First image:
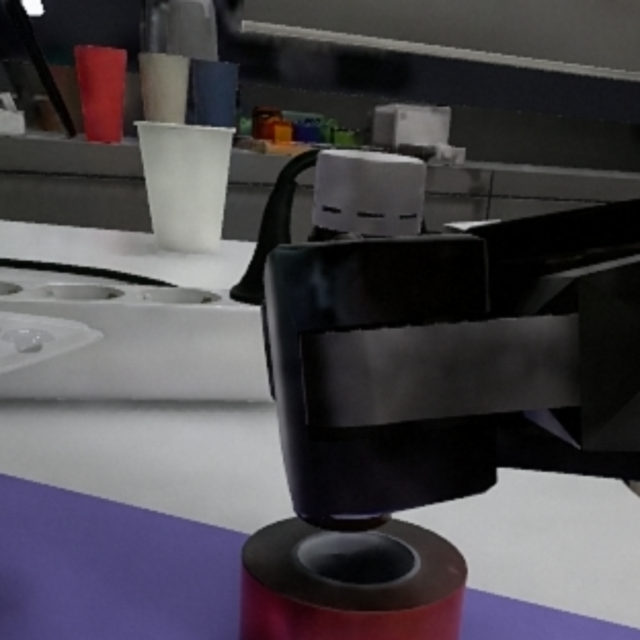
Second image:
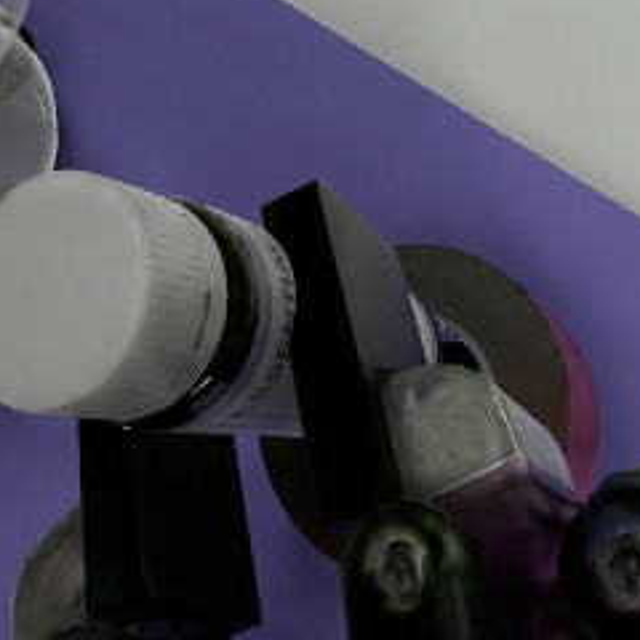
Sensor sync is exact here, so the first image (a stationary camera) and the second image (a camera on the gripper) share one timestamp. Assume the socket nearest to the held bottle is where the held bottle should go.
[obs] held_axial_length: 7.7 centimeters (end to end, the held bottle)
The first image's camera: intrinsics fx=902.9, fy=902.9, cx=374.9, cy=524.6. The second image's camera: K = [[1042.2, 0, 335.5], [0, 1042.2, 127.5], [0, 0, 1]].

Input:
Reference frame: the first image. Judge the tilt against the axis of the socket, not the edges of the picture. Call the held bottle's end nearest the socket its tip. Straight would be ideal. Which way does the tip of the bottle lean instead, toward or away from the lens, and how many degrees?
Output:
Away from the lens, 3°
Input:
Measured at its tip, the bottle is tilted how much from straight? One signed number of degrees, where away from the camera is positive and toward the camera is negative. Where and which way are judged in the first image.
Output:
+3°
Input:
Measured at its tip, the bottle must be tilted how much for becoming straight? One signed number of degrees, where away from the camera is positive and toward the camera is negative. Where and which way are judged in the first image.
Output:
-3°
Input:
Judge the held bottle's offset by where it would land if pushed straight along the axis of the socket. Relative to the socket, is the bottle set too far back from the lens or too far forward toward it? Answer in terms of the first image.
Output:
Too far back from the lens, 6 mm.
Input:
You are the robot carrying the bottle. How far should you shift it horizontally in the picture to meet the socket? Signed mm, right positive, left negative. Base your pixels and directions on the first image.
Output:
+4 mm
